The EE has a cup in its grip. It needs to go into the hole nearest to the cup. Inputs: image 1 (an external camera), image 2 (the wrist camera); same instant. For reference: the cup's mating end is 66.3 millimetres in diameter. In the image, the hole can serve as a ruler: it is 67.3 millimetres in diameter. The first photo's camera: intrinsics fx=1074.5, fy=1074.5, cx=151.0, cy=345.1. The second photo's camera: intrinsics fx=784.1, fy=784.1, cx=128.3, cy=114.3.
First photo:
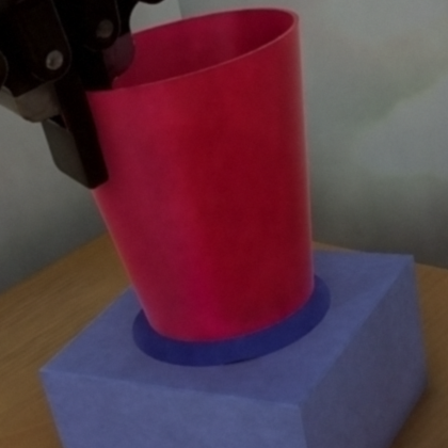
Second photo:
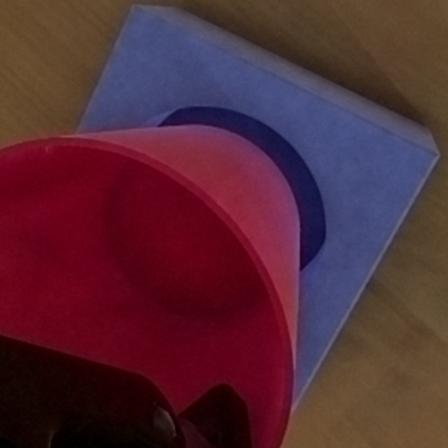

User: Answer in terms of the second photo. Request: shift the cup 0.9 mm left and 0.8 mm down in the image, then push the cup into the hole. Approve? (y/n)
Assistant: No. That move goes the wrong way. Tilt the cup's tail end 2 deg right, pivoting on its leading end. Shift the cup 0.9 mm right and 0.8 mm down in the image. Then push it straight in.
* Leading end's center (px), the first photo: (230, 299)
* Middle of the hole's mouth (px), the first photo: (229, 311)
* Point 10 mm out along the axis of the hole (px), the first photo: (224, 285)
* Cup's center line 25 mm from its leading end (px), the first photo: (213, 231)
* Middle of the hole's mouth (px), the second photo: (205, 223)
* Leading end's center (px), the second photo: (198, 223)
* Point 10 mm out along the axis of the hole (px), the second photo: (197, 231)
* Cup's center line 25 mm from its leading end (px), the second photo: (172, 249)
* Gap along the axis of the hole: 4.0 mm
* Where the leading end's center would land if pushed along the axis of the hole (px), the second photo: (202, 220)
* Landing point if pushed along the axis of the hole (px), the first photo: (232, 309)
